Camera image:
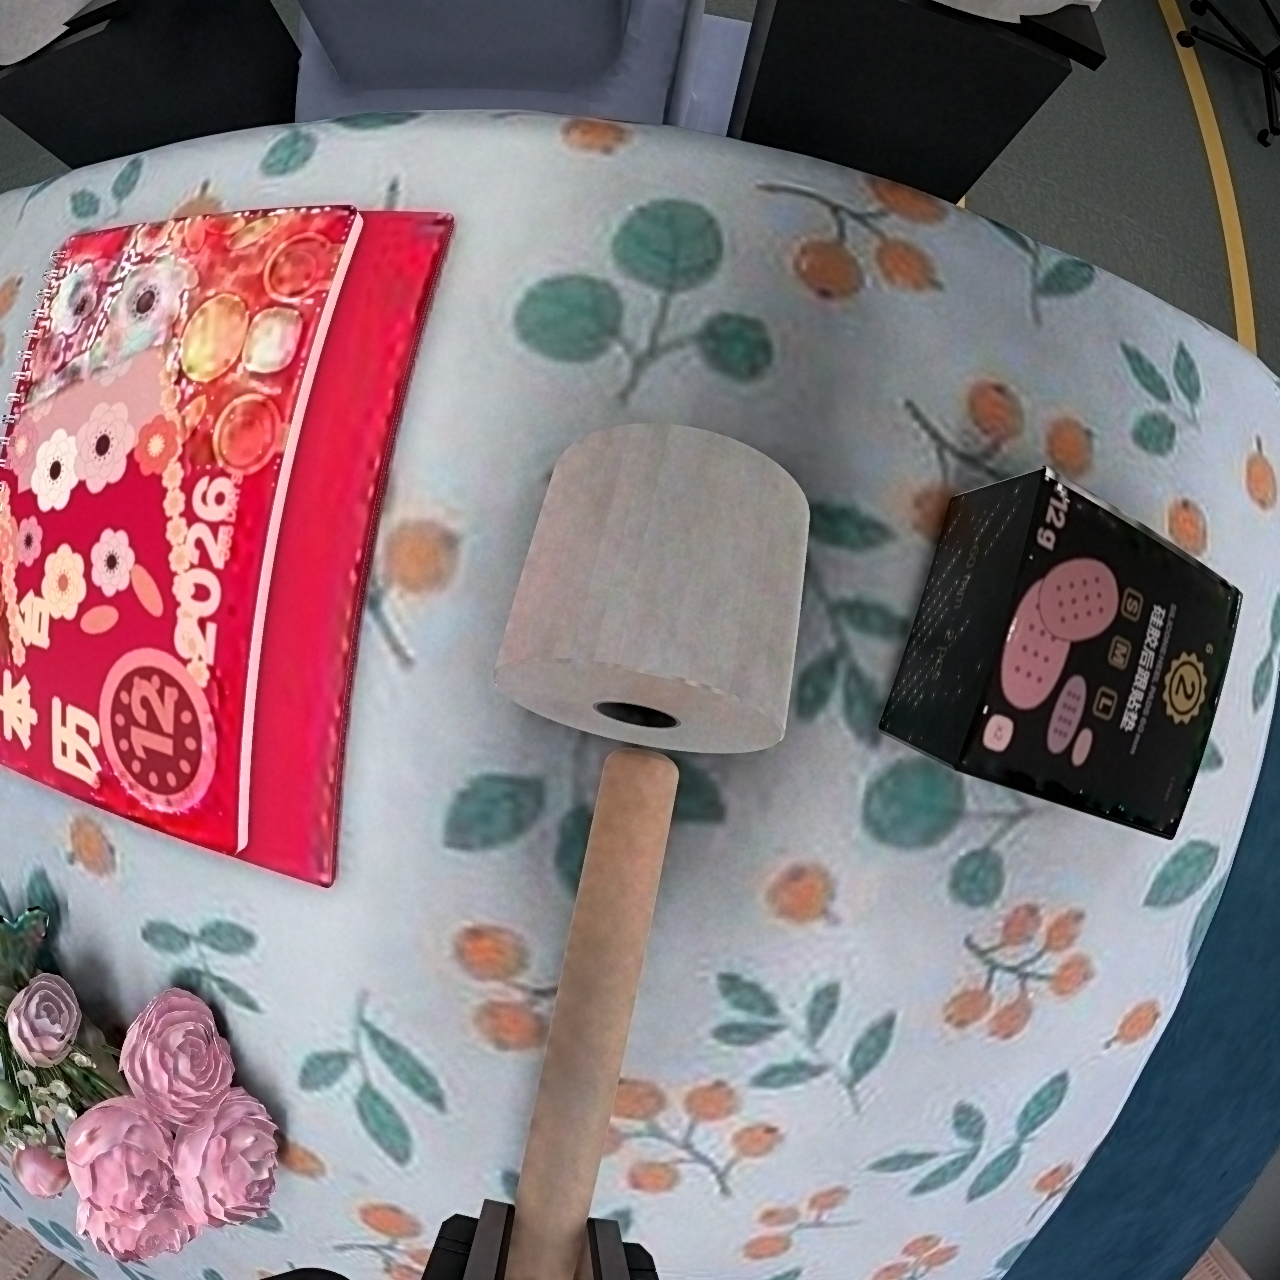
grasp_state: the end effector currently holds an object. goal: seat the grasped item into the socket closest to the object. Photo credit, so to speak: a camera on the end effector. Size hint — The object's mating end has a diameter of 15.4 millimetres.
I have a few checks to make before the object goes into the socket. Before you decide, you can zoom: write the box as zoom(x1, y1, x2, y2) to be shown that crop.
zoom(420, 630, 810, 1020)
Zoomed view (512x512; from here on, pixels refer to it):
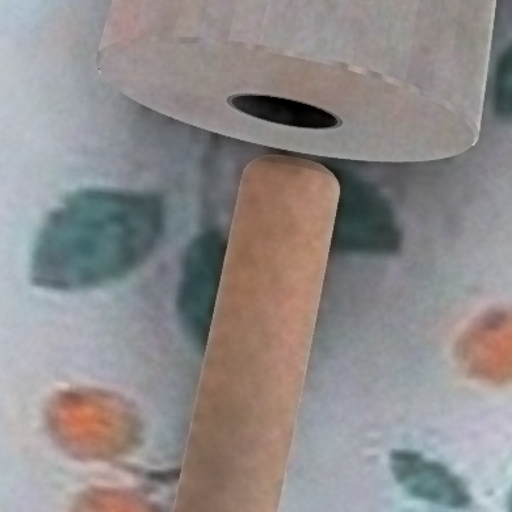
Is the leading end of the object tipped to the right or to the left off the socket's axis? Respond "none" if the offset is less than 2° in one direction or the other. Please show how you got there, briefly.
Leading end at (295, 157)
30 mm back along its center line: (259, 345)
If it were straight, that would be at (257, 345)
The difference has a component of 1.8 px to the right
At about 6.62 px/mm, that's 1.8 / 6.62 = 0.3 mm
Its rear end leans asin(0.3 / 30) = 1° that way, so its leading end points to the left
=> none
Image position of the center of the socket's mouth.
(284, 112)
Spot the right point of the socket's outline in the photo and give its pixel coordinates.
(337, 123)
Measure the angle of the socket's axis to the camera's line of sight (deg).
77
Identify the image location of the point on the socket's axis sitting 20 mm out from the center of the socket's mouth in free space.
(258, 238)
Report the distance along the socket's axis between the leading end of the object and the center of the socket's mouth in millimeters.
6.1 mm
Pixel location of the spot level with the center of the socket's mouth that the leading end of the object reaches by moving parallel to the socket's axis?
(303, 120)
